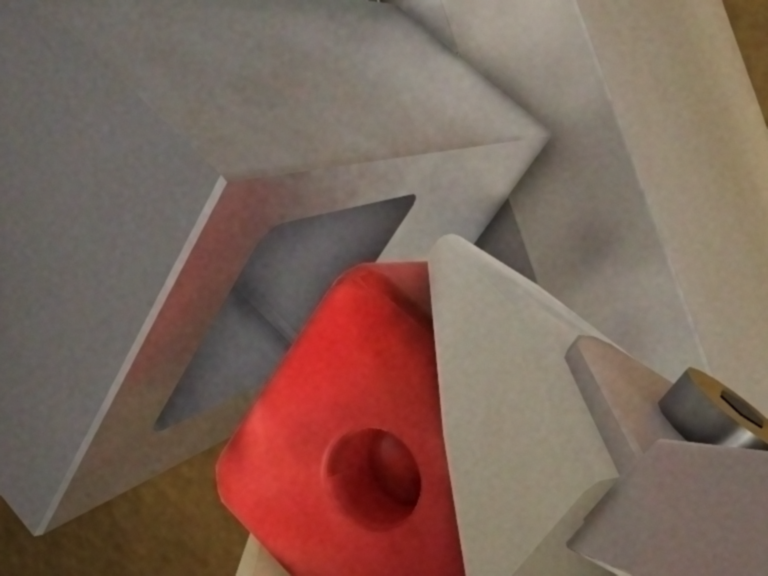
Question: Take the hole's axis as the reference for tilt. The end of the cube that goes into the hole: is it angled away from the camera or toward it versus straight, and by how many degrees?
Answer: Away from the camera, 4.0°
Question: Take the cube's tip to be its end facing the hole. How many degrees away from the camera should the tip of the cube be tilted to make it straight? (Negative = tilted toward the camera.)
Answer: -4.0°
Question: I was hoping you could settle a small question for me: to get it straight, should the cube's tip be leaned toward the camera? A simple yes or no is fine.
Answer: Yes
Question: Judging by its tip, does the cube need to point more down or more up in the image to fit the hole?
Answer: up
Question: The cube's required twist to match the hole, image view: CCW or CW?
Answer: CCW
